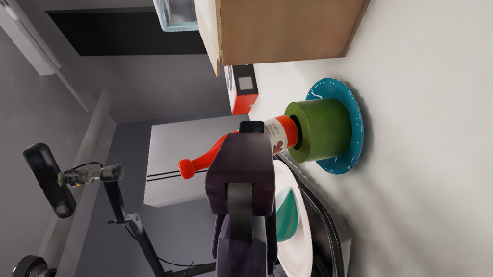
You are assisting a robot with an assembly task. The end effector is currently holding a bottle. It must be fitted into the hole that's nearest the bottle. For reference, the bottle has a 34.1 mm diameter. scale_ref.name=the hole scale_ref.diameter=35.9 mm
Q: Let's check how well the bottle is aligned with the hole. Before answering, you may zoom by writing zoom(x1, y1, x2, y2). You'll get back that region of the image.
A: zoom(150, 40, 350, 240)
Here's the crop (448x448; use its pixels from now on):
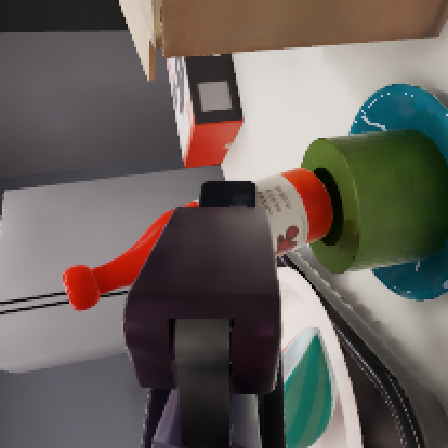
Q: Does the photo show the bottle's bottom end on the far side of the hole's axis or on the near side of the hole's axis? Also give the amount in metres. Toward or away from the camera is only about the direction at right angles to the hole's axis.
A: Can't tell exactly from this view: probably between 0.0030 m to the near side and 0.0070 m to the far side. I'd look again from closer, or from another side.
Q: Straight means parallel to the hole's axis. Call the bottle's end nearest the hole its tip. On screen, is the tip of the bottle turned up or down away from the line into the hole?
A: up
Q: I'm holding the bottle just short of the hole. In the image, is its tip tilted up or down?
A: Up
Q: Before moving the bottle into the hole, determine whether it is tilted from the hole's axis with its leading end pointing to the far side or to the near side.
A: far side
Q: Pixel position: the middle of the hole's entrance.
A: (324, 206)
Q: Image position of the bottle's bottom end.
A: (311, 201)
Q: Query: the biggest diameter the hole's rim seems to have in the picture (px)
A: 80 px
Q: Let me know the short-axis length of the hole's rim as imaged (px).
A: 33 px
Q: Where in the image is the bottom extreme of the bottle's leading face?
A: (322, 234)
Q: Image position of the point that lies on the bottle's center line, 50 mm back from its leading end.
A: (212, 238)
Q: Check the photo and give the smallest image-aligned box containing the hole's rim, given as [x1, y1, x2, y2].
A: [307, 167, 343, 246]
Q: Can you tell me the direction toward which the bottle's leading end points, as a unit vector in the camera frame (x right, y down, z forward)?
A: [0.89, -0.32, 0.33]
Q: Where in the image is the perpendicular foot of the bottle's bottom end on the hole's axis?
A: (314, 208)
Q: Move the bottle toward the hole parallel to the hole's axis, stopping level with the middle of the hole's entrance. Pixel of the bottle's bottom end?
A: (321, 200)
